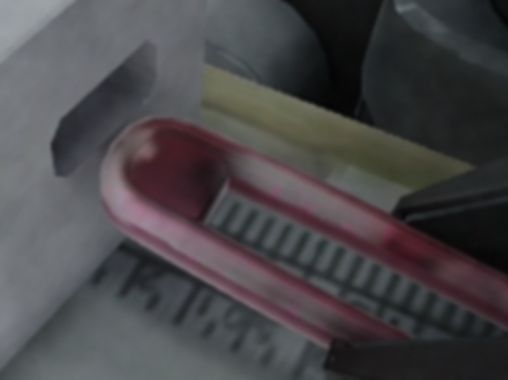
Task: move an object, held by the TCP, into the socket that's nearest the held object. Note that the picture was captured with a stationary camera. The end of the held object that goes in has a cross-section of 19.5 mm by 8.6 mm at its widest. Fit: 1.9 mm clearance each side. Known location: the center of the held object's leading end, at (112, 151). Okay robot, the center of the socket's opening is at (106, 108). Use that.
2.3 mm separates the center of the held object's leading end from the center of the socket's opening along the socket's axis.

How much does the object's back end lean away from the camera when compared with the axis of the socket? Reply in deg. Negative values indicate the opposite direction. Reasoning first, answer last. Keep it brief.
If it were straight, the object would be seen about 65° from end-on
It's seen about 74° from end-on
Its back end leans 74 - 65 = 9° away from the camera, so its leading end points toward the camera
=> 9

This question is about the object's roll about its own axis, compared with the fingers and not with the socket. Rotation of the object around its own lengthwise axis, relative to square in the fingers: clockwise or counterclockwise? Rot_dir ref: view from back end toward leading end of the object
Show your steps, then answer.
Across its leading end, its midline runs from (91, 181) to (132, 123)
Square in the fingers, that would run from (91, 179) to (132, 125)
So it's rolled about 6° counterclockwise
=> Counterclockwise

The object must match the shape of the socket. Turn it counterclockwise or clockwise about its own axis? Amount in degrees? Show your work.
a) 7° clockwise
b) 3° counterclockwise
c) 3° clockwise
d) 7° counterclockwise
Across its leading end, its midline runs from (91, 181) to (132, 123)
Matched to the socket, that would run from (91, 178) to (132, 126)
So it's rolled about 7° counterclockwise
=> a

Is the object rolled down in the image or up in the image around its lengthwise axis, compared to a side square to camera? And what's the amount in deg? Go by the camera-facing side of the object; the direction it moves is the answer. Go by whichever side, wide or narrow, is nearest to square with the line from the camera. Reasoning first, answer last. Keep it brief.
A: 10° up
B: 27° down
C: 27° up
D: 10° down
Across its leading end, its midline runs from (91, 181) to (132, 123)
Square to the camera, that would run from (94, 186) to (130, 117)
So it's rolled about 27° up in the image
=> C

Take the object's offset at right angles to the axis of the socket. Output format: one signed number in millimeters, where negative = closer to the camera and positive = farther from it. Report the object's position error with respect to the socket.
4.1

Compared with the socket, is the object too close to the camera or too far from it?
Too far
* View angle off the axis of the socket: 64°
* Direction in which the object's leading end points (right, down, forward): [-0.85, -0.44, 0.28]
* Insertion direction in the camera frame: [-0.78, -0.46, 0.42]
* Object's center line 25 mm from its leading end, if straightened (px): (259, 239)
